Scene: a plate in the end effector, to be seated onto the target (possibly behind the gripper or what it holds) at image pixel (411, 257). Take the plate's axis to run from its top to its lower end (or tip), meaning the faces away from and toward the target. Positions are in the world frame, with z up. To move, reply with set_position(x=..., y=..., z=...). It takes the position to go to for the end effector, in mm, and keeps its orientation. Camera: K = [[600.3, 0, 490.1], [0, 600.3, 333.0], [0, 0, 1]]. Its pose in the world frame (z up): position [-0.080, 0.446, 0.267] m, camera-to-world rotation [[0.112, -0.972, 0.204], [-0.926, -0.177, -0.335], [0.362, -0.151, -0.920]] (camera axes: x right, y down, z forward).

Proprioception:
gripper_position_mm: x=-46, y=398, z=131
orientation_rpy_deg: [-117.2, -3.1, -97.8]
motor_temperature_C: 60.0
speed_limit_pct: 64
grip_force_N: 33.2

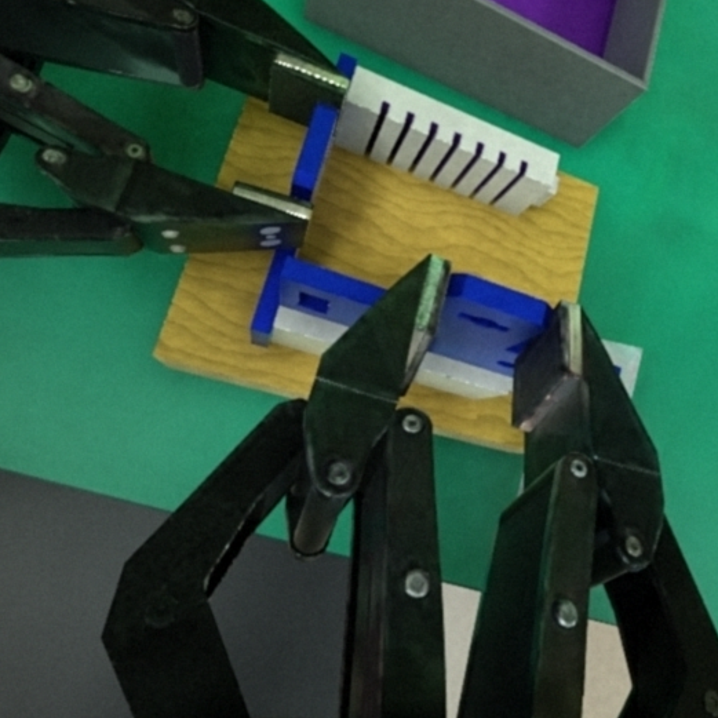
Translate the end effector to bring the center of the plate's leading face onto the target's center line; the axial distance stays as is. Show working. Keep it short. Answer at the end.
Now at x=-46, y=398, z=131
Move by x=40, y=5, z=0
x: -46 + 40 = -6
y: 398 + 5 = 403
z: 131 + 0 = 131
Answer: set_position(x=-6, y=403, z=131)
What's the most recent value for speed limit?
64%
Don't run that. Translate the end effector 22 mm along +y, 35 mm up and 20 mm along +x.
set_position(x=-26, y=420, z=166)
